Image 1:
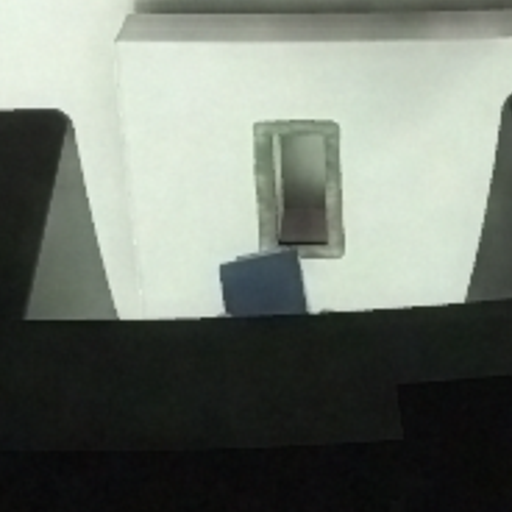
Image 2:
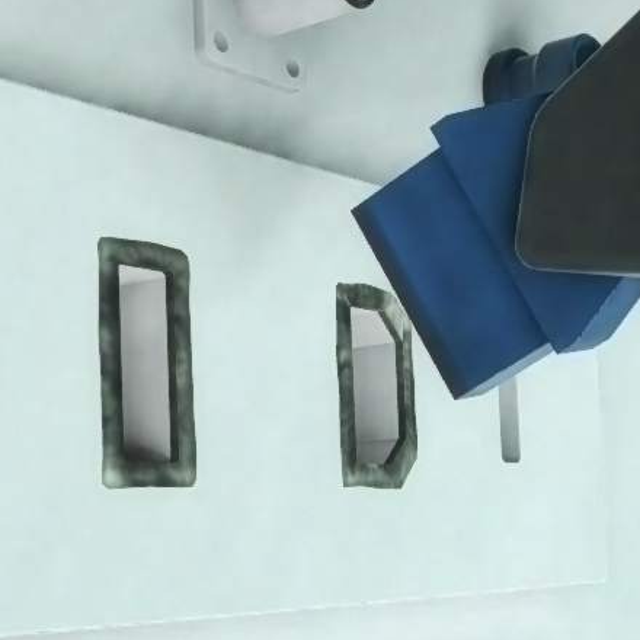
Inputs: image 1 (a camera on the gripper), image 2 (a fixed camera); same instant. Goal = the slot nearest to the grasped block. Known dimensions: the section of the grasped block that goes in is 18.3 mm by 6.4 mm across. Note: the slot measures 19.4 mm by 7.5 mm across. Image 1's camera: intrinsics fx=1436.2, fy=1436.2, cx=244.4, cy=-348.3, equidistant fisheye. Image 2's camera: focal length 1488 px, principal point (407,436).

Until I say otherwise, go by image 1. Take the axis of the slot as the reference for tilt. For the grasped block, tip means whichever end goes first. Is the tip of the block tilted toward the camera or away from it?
away
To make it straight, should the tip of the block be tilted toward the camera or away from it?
The tip should be tilted 25° toward the camera.
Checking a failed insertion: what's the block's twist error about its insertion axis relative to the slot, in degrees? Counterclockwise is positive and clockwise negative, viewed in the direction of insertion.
11°
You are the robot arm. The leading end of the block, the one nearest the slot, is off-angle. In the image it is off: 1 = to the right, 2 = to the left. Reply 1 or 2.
2
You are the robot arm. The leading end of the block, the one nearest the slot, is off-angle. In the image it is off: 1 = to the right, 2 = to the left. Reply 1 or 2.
2
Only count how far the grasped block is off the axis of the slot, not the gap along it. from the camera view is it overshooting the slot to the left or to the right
to the left
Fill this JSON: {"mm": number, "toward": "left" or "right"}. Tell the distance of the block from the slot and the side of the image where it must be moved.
{"mm": 0.7, "toward": "right"}
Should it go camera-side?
No.
